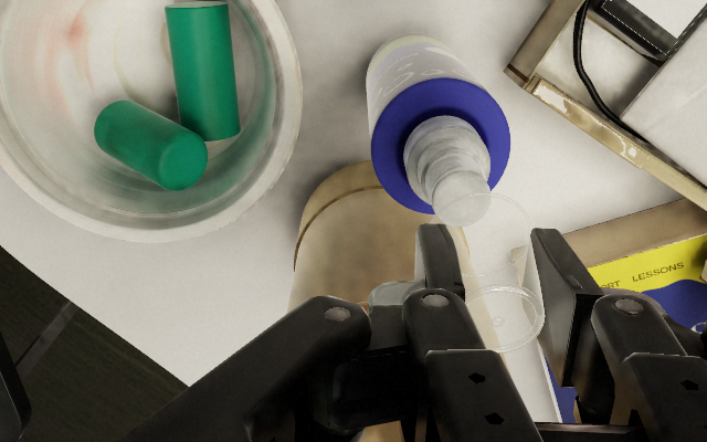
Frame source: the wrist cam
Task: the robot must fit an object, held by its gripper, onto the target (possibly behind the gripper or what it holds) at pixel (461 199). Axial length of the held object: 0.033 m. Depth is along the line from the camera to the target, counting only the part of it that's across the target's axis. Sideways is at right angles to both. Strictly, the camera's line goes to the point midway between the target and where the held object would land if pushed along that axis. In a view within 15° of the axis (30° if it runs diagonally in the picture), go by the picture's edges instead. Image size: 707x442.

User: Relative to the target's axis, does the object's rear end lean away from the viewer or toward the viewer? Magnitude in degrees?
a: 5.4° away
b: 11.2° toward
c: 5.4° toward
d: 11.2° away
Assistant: d
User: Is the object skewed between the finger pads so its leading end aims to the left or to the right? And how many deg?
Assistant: 0.0°
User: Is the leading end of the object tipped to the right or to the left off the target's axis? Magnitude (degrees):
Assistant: 5.9° right
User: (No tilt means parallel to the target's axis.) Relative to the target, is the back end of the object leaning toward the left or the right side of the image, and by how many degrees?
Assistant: Toward the left side, 5.9 degrees
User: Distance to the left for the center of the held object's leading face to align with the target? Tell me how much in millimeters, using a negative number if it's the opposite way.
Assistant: +0.7
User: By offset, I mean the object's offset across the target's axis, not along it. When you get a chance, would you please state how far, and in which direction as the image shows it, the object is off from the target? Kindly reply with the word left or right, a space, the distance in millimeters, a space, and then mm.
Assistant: right 0.7 mm
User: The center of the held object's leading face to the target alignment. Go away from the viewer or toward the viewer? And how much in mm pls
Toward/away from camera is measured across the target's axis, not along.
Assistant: 2.9 mm toward
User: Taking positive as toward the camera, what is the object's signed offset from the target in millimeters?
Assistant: -2.9 mm
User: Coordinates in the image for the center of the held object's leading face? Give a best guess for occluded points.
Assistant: (478, 235)
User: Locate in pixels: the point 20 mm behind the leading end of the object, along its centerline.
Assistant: (489, 284)
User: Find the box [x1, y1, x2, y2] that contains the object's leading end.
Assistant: [426, 191, 531, 275]
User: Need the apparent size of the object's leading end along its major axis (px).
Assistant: 106
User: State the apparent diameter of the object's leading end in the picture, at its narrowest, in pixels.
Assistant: 83
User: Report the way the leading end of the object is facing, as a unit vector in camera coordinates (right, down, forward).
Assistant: [0.02, -0.57, 0.82]
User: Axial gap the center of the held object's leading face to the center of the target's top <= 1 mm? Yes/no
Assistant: No
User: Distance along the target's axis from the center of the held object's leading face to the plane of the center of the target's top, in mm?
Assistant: 20.5 mm
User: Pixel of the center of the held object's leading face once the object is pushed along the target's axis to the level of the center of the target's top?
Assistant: (467, 207)
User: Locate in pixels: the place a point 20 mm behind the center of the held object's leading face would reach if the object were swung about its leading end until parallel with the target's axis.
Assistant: (492, 269)
